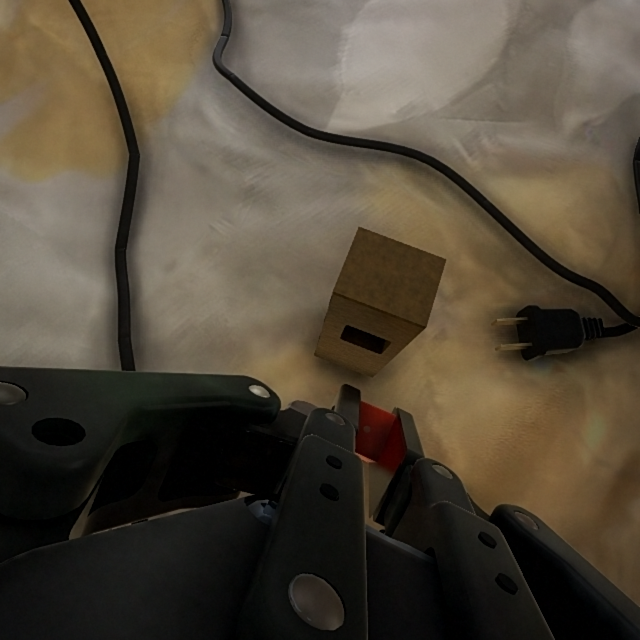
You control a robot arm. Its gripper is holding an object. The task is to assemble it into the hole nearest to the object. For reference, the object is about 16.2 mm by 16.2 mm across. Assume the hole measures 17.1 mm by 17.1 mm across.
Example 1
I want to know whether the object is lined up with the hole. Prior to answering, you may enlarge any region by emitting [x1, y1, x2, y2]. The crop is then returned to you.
[280, 310, 470, 500]
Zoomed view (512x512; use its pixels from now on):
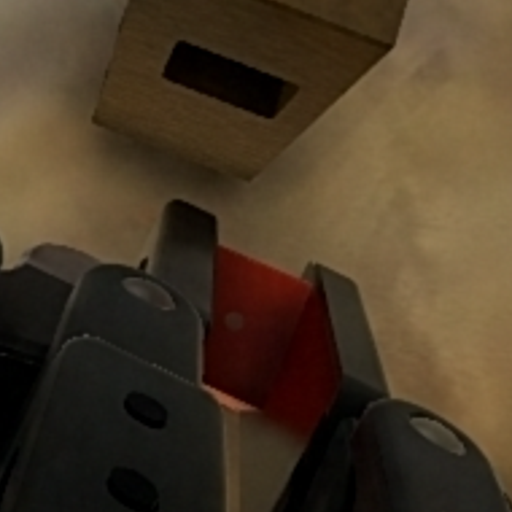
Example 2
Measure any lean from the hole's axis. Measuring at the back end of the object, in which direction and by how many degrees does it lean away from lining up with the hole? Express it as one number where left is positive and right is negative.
+4.0°
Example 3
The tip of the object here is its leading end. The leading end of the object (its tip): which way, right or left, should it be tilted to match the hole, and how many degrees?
Left, 4.0°
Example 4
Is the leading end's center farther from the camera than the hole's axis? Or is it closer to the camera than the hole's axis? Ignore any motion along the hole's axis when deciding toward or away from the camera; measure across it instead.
Farther
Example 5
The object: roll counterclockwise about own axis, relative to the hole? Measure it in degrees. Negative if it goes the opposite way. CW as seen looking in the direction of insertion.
11.1
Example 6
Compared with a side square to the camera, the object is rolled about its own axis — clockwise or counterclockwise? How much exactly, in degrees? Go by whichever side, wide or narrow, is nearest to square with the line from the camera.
2.2 degrees counterclockwise
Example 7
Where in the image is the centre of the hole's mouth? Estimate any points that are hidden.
(227, 81)
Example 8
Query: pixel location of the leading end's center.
(256, 271)
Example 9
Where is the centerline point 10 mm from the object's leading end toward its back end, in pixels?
(227, 345)
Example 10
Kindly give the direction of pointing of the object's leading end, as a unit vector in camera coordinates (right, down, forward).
[0.42, -0.85, 0.34]
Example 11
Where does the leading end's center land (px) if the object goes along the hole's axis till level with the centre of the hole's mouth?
(307, 114)
